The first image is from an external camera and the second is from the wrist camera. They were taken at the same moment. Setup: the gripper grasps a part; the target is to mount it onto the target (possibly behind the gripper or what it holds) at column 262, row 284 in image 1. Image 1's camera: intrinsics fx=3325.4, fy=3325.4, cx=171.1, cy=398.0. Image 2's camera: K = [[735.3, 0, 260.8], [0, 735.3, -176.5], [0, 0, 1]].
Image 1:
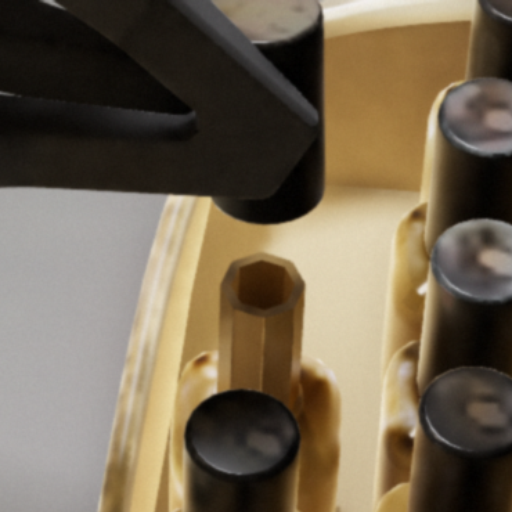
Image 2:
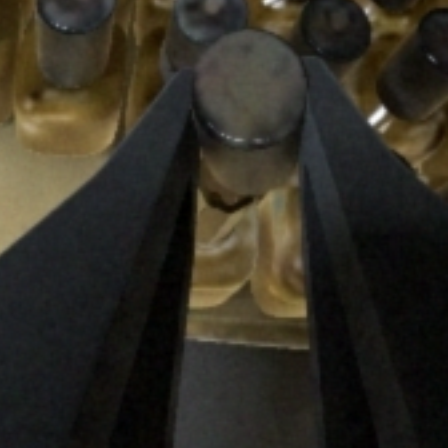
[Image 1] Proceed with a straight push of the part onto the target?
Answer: Not yet. Tilt the part's upper end 3 deg right and 13 deg closer to the camera, pivoting on its leading end. Then push it straight on.
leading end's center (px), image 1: (267, 192)
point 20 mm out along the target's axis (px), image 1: (267, 191)
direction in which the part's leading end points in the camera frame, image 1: [0.04, 0.76, 0.65]
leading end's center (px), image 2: (251, 143)
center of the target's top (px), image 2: (228, 177)
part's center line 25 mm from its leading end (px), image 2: (249, 94)
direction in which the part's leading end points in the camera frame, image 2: [0.00, 0.60, 0.80]
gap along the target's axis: 19.9 mm
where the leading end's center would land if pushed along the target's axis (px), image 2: (229, 177)
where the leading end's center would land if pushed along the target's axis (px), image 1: (263, 285)
